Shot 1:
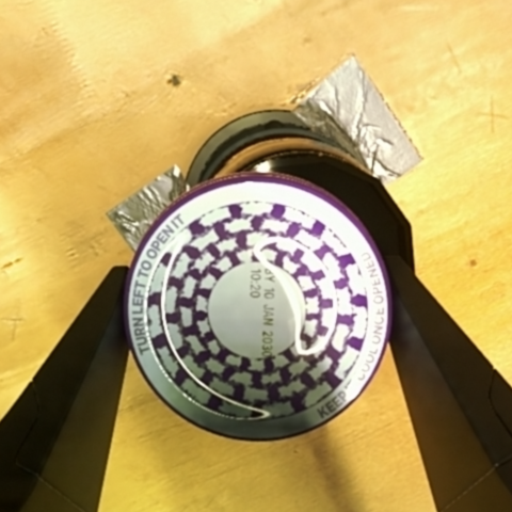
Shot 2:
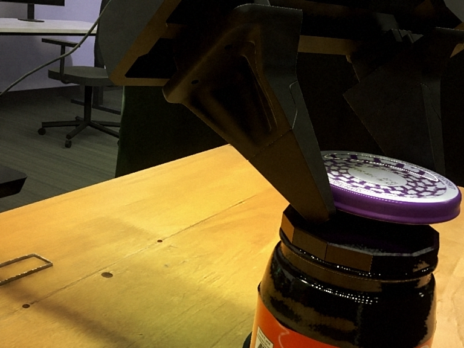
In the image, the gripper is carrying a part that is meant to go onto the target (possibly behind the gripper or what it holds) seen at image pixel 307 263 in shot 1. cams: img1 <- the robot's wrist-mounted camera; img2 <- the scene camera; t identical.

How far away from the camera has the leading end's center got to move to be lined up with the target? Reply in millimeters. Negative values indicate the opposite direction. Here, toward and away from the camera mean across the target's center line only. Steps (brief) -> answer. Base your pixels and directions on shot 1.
Shot 1: leading end at (256,301), target at (307,263)
Shot 2: leading end at (373,191), target at (360,222)
Let g be the gap along the axis, d the offset away from shot 1's camera, and s the offset to the right in shot 1
s ≈ -15.8 mm
In shot 1 it looks 2.6 mm out along the axis: 0.28 g + 0.94 d + 0.21 s = 2.6
In shot 2 it looks 13.3 mm out along the axis: 0.94 g + 0.13 d - 0.31 s = 13.3
Solving: g = 8.4 mm, d = 3.8 mm
Answer: -3.8
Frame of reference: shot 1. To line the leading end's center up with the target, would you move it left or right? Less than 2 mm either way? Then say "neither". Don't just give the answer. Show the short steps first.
Leading end at (256,301), target at (307,263)
Gap along the axis ≈ 8.4 mm
Pushed straight on, it lands at (255,291)
Its miss has a component of 57.1 px left
Scale that way ≈ 3.62 px/mm
Offset = 57.1 / 3.62 = 15.8 mm
Answer: Right
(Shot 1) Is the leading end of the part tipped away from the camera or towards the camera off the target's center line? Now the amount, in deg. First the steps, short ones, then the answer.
Leading end at (256,301)
10 mm back along its center line: (257,315)
If it were straight, that would be at (257,316)
The difference has a component of 1.0 px towards the camera
At about 4.15 px/mm, that's 1.0 / 4.15 = 0.2 mm
Its tail end leans asin(0.2 / 10) = 1° that way, so its leading end points away from the camera
Answer: 1° away
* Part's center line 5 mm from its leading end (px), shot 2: (376,180)
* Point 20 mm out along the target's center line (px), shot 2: (370,173)
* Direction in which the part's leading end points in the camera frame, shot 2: [-0.13, 0.94, 0.30]
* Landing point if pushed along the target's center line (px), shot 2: (369,210)
